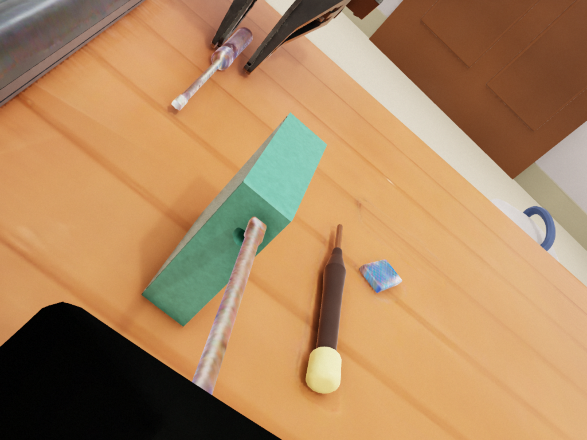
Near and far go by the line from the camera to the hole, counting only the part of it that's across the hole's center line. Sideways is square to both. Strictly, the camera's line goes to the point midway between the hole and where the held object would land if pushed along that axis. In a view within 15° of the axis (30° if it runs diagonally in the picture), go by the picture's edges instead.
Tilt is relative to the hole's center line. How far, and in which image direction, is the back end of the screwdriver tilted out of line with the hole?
5° to the right
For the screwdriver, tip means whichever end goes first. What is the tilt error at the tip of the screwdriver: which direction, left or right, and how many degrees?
Left, 5°
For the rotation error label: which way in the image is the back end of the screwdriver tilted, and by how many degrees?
Right, 5°
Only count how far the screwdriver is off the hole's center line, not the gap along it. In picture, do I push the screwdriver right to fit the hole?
No
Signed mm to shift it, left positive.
1.7 mm
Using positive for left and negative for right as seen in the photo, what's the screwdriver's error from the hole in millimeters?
-1.7 mm
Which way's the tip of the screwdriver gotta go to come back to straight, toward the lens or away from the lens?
Toward
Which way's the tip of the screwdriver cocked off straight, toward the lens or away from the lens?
Away
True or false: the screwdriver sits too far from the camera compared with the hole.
False
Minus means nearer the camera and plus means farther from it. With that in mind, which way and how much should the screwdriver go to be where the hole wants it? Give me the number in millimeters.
+10.2 mm
